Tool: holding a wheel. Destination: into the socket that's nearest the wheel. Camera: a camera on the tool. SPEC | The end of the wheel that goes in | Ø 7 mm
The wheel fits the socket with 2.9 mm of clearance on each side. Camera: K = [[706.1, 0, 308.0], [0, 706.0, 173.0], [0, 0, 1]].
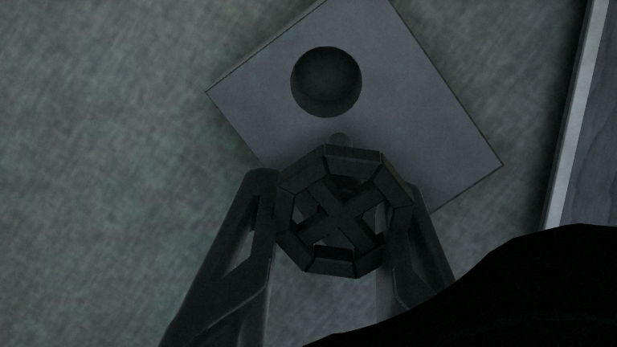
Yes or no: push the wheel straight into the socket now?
No. Swing the wheel's tail end 12° up in the image, pivoting on its leading end. Shift the wheel 2.5 mm left and 9.5 mm up in the image. Then push it straight in.
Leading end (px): (339, 138)
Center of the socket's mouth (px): (326, 82)
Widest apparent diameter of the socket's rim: 72 px
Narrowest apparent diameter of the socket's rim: 71 px
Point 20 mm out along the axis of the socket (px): (325, 103)
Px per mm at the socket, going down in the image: 5.6
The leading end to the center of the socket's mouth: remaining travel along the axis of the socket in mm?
Unclear from nearly end-on: probably 0 to 8 mm. A look from the side would help.
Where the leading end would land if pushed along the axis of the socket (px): (339, 134)
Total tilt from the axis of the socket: 12°
